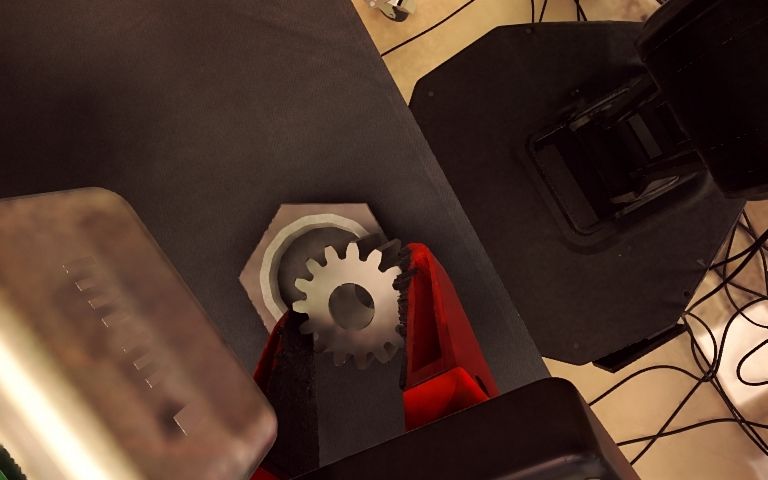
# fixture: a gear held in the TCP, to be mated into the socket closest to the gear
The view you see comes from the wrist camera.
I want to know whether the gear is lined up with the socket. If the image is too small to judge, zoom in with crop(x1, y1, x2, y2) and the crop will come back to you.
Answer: crop(160, 30, 560, 430)
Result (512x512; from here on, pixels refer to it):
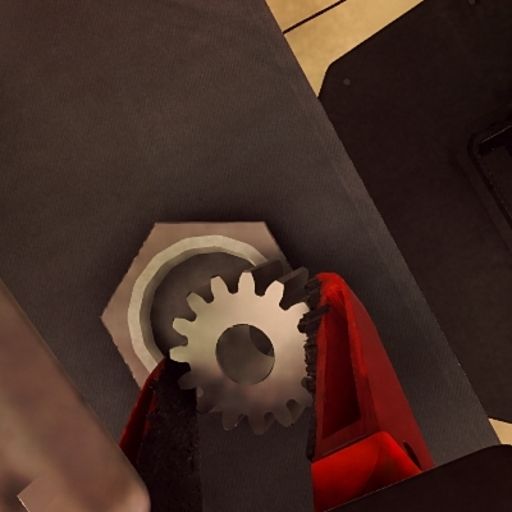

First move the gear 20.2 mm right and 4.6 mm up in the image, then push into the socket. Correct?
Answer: Not yet. That move goes the wrong way. Tilt the gear's back end 16° right and 12° up in the image, pivoting on its leading end. Move the gear 20.2 mm left and 4.6 mm up in the image. Then slide it straight in.
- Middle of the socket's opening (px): [209, 315]
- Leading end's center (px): [274, 331]
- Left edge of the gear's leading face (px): [206, 326]
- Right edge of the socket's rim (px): [279, 315]
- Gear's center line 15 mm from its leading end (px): [257, 344]
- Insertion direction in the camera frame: [-0.01, 0.09, 1.00]
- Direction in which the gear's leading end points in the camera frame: [0.27, -0.13, 0.95]
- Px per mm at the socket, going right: 3.2

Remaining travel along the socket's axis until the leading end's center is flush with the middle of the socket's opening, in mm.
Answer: Unclear when looking along the axis: about 0 to 16 mm. A side view would settle it.
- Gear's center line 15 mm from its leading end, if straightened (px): [273, 332]
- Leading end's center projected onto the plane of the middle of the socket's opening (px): [274, 330]
